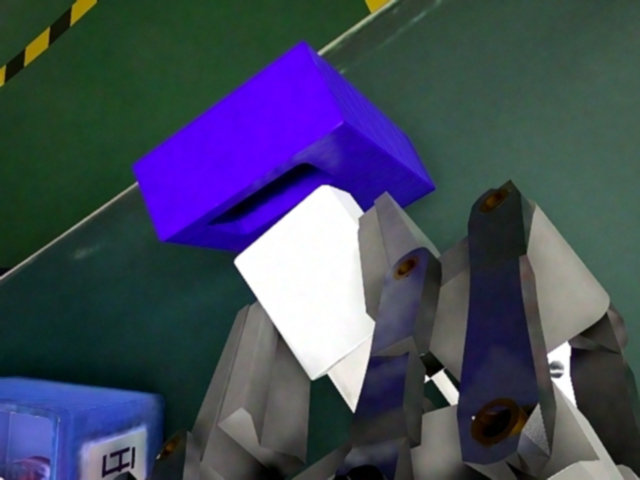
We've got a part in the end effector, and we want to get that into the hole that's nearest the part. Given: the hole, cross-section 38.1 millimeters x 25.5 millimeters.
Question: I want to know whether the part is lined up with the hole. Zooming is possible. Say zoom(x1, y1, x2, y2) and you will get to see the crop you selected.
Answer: zoom(90, 130, 420, 460)
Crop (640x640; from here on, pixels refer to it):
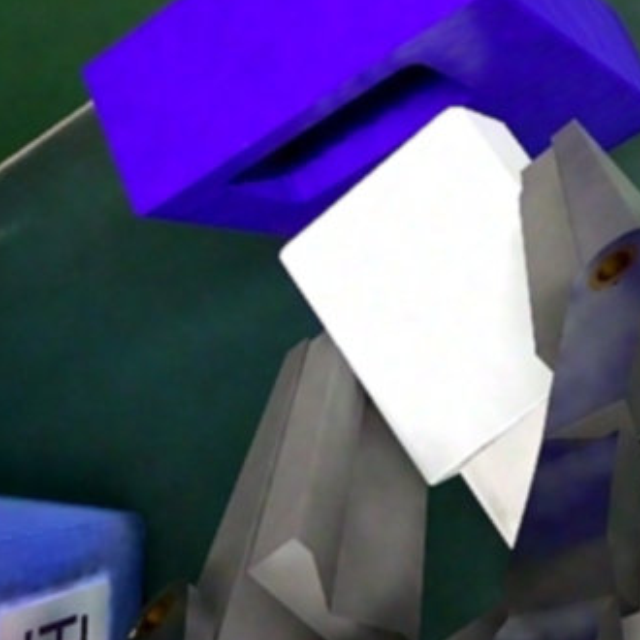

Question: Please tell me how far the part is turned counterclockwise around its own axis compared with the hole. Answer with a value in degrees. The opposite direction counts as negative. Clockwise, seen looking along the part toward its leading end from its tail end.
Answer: -1

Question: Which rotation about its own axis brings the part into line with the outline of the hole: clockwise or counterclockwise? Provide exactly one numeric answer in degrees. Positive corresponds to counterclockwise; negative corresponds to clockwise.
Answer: 1

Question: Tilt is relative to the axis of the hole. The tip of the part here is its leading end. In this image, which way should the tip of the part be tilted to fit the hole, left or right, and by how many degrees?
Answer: Right, 10 degrees

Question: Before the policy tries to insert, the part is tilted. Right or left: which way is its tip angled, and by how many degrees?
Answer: Left, 10 degrees

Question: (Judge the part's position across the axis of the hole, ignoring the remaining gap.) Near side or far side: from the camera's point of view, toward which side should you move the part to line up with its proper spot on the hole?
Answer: Near side

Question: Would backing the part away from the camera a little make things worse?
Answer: Yes

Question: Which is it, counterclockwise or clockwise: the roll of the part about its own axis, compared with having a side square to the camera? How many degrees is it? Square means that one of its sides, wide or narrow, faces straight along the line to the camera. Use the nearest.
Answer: 17° counterclockwise

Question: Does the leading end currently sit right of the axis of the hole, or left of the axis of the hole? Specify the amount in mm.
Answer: 2.6 mm right

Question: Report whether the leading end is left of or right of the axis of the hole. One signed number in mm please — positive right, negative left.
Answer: 2.6
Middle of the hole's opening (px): (352,138)
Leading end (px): (392,186)
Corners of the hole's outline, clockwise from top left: (216,187), (414,59), (481,92), (302,204)
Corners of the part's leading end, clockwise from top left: (270,256), (452,100), (505,120), (341,257)
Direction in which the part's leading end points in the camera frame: [-0.56, -0.79, 0.25]
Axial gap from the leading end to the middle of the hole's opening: 9.2 mm
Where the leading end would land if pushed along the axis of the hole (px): (369,137)
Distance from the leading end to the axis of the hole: 3.5 mm
